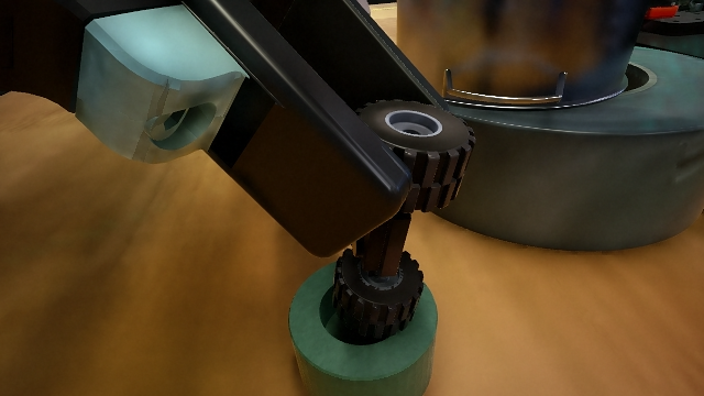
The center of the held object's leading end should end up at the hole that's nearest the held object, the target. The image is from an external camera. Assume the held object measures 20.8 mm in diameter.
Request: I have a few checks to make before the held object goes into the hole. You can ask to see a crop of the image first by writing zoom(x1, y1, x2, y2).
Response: zoom(210, 16, 590, 396)
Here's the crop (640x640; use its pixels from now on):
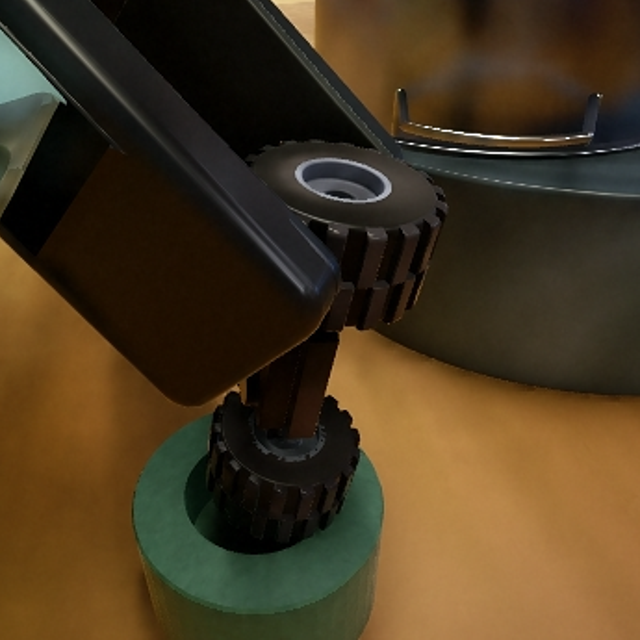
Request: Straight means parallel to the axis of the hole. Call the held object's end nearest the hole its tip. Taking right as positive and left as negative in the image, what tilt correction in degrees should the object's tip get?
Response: 9°
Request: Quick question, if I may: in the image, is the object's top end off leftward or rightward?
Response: It is off 9° rightward.
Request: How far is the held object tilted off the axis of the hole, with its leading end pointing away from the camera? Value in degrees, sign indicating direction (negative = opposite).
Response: +5
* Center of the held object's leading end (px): [275, 479]
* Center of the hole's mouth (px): [256, 489]
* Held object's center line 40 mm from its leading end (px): [326, 253]
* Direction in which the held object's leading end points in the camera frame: [-0.10, 0.78, 0.61]
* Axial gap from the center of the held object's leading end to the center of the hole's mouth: 2.4 mm
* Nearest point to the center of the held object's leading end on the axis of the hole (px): [255, 478]
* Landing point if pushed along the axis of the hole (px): [275, 490]
